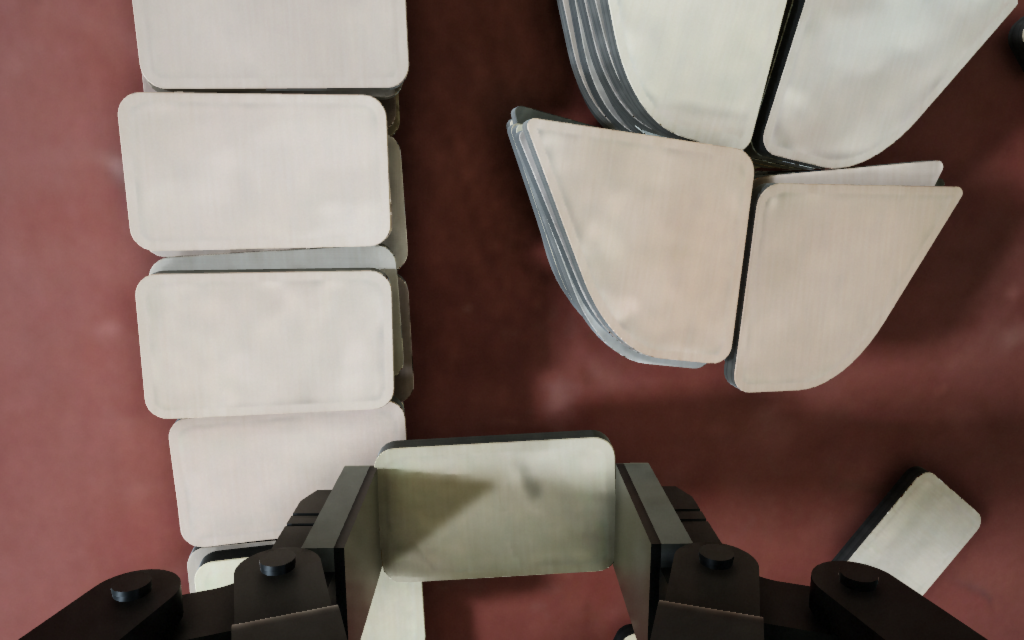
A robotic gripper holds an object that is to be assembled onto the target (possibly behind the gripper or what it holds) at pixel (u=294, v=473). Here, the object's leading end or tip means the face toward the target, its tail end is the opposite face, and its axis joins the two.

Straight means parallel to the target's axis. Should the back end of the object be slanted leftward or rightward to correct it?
It should be slanted rightward.

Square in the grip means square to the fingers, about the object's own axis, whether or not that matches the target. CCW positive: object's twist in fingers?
+3°

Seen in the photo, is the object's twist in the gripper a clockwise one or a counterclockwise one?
It's a counterclockwise twist.

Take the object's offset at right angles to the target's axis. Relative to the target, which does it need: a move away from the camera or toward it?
toward

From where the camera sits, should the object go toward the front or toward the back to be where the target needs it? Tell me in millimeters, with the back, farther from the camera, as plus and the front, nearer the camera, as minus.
-5.5 mm

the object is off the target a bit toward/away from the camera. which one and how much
away, 5.5 mm

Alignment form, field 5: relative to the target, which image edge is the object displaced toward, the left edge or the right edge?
Right edge
